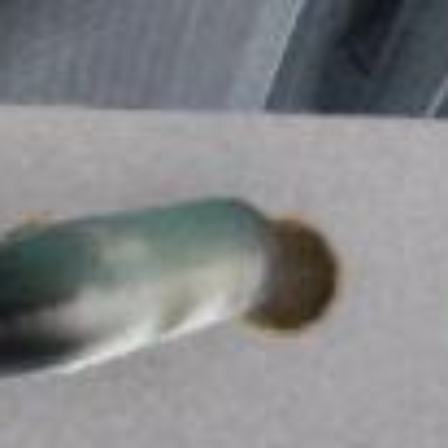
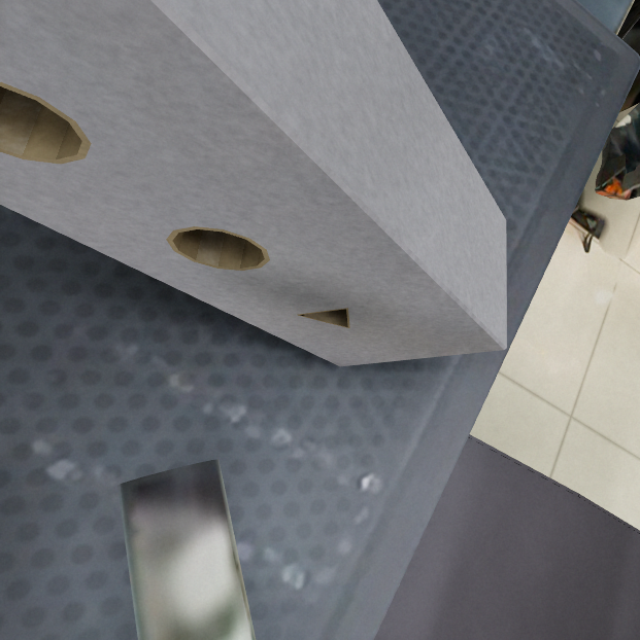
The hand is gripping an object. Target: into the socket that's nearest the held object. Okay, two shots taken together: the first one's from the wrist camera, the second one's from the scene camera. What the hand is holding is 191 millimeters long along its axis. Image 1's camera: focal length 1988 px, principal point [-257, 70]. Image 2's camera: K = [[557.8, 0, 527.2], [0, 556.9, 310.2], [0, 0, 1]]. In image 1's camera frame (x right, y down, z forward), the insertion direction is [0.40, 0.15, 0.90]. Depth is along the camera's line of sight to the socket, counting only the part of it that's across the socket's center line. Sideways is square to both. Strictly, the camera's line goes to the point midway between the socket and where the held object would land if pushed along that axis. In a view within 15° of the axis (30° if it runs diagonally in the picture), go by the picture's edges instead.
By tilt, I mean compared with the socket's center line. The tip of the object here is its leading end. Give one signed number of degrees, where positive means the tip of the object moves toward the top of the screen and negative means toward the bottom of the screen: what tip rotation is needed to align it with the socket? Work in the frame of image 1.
-9
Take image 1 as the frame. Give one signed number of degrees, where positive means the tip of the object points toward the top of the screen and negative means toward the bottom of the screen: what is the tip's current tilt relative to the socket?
9
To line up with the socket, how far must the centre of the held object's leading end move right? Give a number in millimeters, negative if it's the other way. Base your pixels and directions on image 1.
0
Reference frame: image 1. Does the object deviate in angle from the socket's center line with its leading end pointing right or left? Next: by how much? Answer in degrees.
16° right
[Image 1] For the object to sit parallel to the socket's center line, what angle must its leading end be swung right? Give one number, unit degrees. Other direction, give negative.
-16
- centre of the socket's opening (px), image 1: [279, 274]
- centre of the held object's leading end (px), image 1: [227, 254]
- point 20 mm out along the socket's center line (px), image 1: [247, 263]
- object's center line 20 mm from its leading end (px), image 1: [124, 279]
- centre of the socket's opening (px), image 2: [220, 250]
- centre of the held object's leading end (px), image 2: [170, 471]
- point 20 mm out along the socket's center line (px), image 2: [192, 380]
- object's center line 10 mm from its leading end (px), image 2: [182, 551]
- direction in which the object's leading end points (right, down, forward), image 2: [-0.26, -0.95, 0.17]
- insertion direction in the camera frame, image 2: [-0.02, -0.93, 0.38]
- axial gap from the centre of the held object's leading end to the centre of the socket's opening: 32 mm
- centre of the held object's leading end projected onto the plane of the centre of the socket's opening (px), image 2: [218, 249]
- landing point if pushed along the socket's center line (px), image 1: [281, 273]
